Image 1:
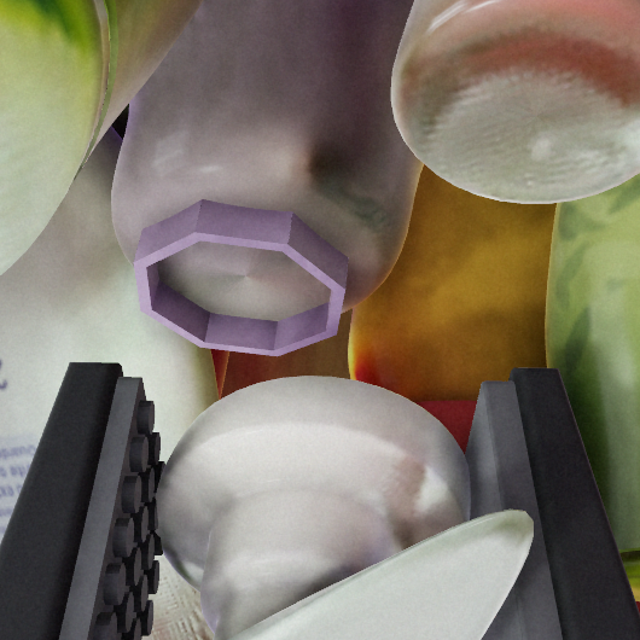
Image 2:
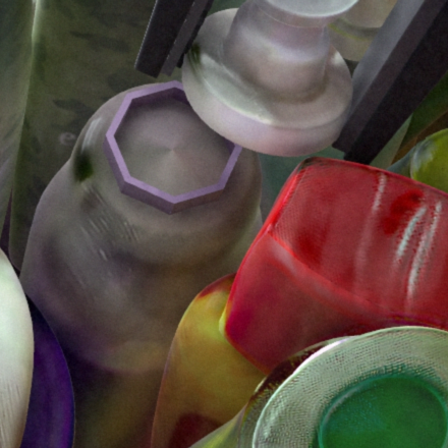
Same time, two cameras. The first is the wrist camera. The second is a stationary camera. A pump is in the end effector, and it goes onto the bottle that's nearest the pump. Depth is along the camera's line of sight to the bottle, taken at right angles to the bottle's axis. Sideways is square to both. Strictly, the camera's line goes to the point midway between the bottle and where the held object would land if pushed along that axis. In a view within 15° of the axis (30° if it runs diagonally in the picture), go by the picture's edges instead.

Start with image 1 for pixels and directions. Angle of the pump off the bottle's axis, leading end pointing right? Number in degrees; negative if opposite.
2
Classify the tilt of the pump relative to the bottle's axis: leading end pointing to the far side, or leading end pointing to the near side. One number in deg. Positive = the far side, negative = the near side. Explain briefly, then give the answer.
If it were straight, the pump would be seen about 67° from end-on
It's seen about 47° from end-on
Its rear end leans 67 - 47 = 20° to the near side, so its leading end points to the far side
=> 20
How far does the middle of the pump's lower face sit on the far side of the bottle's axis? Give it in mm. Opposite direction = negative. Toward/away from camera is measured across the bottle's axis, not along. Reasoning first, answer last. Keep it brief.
Image 1: leading end at (323, 482), bottle at (239, 300)
Image 2: leading end at (262, 97), bottle at (174, 140)
Let g be the gap along the axis, d the offset away from image 1's camera, and s the offset to the right in image 1
s ≈ 12.0 mm
In image 1 it looks 17.4 mm out along the axis: 0.83 g + 0.55 d - 0.04 s = 17.4
In image 2 it looks 12.8 mm out along the axis: 0.49 g - 0.87 d - 0.09 s = 12.8
Solving: g = 23.4 mm, d = -2.8 mm
=> -2.8
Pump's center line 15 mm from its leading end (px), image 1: (310, 605)
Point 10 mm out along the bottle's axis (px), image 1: (226, 371)
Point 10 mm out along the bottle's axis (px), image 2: (183, 115)
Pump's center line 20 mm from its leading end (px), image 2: (297, 13)
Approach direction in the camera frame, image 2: [-0.14, 0.41, 0.90]
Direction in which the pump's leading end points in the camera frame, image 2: [-0.25, 0.67, 0.70]
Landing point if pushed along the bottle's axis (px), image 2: (237, 155)
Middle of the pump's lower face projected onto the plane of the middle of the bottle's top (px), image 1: (340, 300)
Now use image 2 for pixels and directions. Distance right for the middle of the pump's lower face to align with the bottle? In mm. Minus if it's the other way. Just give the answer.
-12.2
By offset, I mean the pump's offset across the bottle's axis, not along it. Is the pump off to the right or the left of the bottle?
It's off to the right.
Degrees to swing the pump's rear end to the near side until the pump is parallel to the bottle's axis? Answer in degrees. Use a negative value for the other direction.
20
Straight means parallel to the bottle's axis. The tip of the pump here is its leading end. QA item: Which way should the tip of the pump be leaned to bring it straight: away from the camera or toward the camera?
The tip should be leaned 20° away from the camera.
